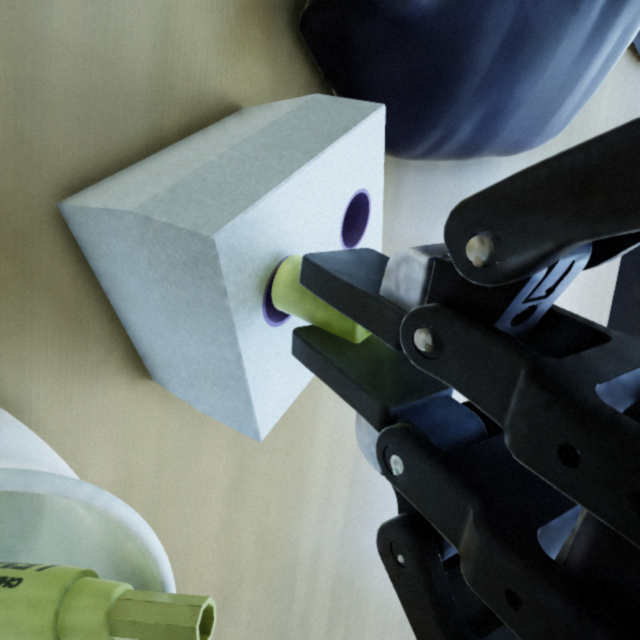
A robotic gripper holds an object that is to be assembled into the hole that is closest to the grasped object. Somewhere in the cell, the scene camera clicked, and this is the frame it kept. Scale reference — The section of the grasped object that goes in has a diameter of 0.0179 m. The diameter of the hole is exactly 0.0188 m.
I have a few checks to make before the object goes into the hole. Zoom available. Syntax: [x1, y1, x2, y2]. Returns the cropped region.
[180, 180, 370, 370]
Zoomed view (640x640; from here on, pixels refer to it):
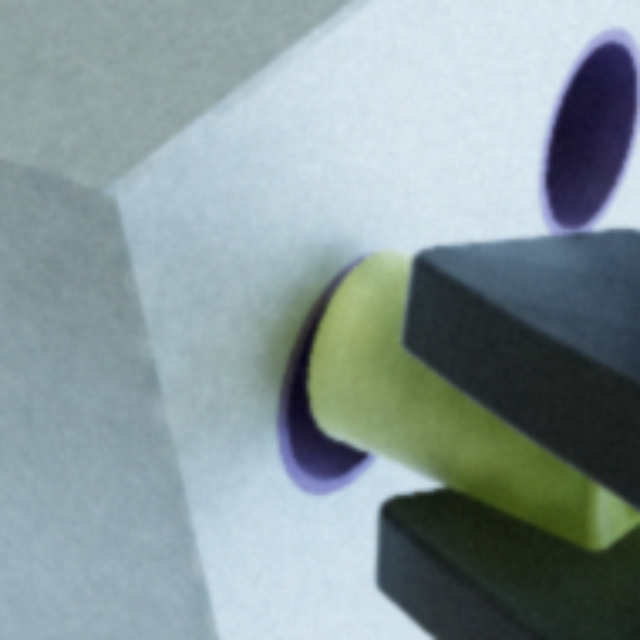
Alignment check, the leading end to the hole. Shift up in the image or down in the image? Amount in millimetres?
Down, 2.7 mm
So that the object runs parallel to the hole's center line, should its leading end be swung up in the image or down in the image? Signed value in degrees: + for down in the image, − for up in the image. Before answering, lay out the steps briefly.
Leading end at (366, 344)
10 mm back along its center line: (471, 382)
If it were straight, that would be at (472, 381)
The difference has a component of 1.0 px down in the image
At about 12.85 px/mm, that's 1.0 / 12.85 = 0.1 mm
Its rear end leans asin(0.1 / 10) = 1° that way, so its leading end points up in the image
Answer: 1
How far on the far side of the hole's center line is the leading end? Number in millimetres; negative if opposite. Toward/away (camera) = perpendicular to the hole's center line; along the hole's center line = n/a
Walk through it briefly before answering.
Leading end at (366, 344), hole at (354, 374)
Gap along the axis ≈ 3.4 mm
Pushed straight in, it lands at (331, 332)
Its miss has a component of 35.6 px towards the camera
Scale that way ≈ 6.11 px/mm
Offset = 35.6 / 6.11 = 5.8 mm
Answer: -5.8
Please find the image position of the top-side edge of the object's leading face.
(400, 250)
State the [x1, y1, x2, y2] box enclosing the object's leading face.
[307, 248, 421, 438]
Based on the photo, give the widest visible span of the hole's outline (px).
224 px
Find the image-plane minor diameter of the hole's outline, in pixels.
111 px
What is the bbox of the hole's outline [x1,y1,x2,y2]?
[287, 266, 415, 480]
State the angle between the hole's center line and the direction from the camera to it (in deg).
60°
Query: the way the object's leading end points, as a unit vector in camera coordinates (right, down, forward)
[-0.84, -0.33, 0.43]
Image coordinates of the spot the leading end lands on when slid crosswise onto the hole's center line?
(388, 387)
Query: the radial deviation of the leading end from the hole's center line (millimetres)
6.4 mm
